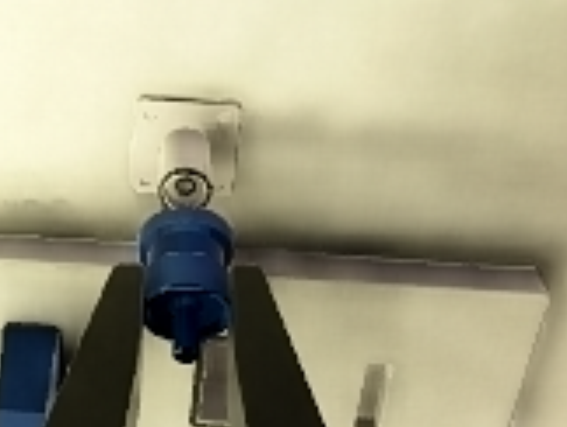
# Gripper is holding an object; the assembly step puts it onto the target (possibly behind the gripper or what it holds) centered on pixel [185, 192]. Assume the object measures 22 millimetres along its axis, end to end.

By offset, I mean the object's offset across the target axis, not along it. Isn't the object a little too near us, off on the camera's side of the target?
No
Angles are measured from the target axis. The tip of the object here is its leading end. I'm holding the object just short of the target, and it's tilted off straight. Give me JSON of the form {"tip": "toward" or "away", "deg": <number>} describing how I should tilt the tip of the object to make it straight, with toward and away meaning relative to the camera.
{"tip": "away", "deg": 16}
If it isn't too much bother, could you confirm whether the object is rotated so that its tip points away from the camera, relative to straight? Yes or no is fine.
No
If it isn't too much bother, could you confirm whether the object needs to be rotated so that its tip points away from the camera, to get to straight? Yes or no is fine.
Yes
